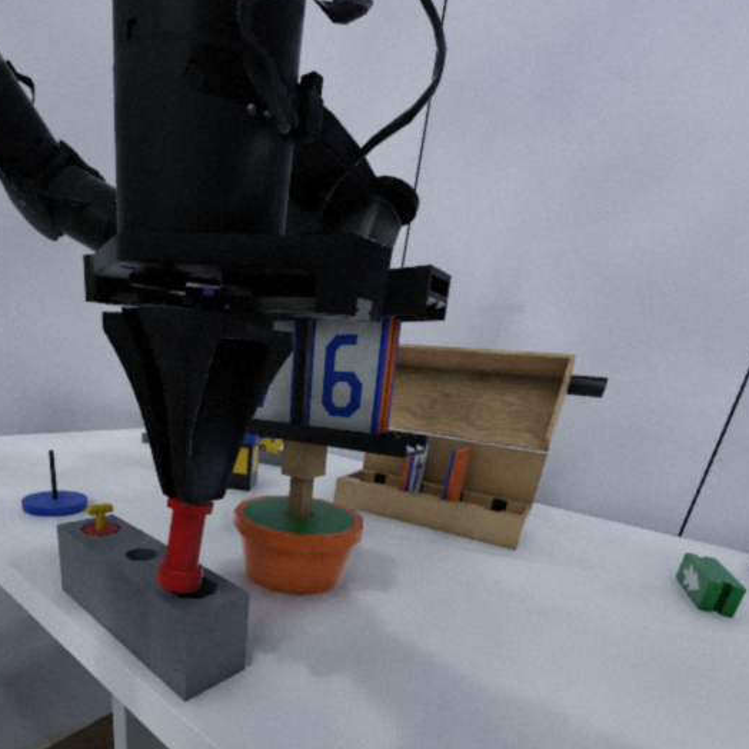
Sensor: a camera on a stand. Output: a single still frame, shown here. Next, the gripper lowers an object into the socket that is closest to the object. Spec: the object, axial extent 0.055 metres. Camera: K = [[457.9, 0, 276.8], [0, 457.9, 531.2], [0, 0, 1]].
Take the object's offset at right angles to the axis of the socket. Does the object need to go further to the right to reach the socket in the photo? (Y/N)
Y
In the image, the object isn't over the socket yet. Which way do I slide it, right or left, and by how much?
Right, 6.6 mm
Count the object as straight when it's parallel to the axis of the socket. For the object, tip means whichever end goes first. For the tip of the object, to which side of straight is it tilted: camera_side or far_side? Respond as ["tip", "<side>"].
["tip", "camera_side"]
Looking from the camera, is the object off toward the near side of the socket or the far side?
Near side
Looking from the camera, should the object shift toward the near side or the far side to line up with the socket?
Far side
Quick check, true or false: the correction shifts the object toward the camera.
False
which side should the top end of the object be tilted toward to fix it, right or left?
left
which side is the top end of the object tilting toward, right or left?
right
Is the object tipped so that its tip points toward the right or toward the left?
Its tip points toward the left.
